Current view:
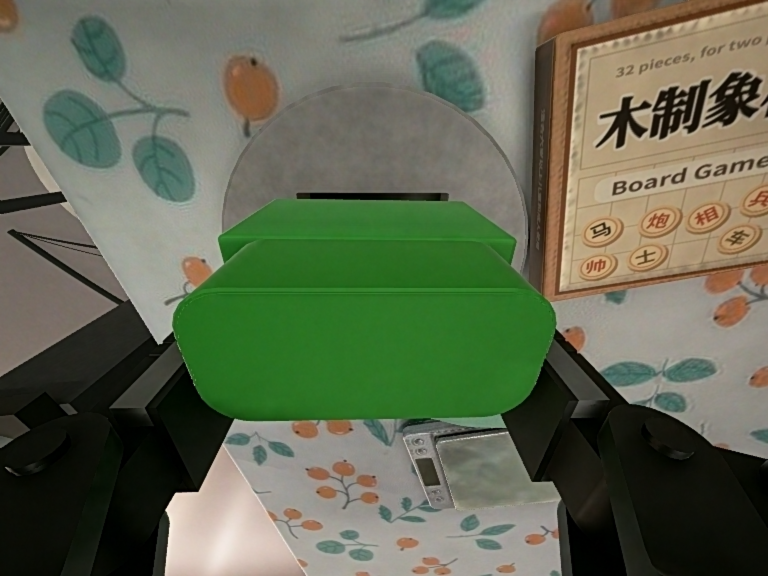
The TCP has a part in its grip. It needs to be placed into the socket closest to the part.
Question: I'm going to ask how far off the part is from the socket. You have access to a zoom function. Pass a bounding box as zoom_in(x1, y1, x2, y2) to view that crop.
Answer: zoom_in(210, 50, 640, 480)
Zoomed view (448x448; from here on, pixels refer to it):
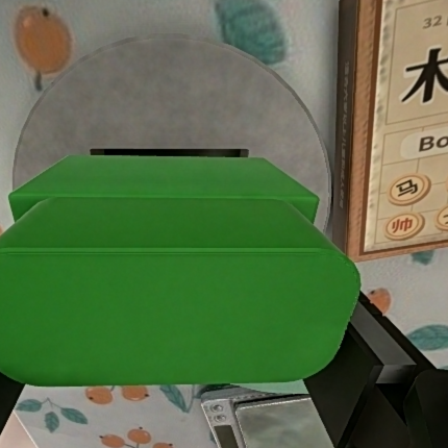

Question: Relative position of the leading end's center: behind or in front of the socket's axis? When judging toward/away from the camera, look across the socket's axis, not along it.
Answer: in front

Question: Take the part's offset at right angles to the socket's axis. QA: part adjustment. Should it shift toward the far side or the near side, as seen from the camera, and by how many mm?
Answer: Far side, 3.8 mm

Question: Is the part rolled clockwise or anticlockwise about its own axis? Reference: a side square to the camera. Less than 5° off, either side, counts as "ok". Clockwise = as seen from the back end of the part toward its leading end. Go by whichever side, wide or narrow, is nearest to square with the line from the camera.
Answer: ok

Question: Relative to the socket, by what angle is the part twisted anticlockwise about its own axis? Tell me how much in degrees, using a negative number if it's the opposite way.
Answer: -1

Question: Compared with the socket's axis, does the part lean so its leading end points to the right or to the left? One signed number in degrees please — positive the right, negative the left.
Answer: -4

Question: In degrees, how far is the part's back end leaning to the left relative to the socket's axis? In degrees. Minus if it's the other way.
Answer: -4

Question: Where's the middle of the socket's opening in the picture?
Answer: (170, 223)

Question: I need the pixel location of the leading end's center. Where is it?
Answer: (167, 245)

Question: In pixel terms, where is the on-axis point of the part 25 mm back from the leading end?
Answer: (167, 286)

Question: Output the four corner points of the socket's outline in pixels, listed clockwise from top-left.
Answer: (89, 148), (249, 148), (235, 283), (108, 281)

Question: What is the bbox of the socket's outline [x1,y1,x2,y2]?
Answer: [89, 148, 249, 283]

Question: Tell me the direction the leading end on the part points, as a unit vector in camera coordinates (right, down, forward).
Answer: [-0.04, -0.47, 0.88]

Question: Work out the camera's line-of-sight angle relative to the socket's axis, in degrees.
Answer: 23

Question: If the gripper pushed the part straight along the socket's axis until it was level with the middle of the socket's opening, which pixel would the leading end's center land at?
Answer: (172, 215)
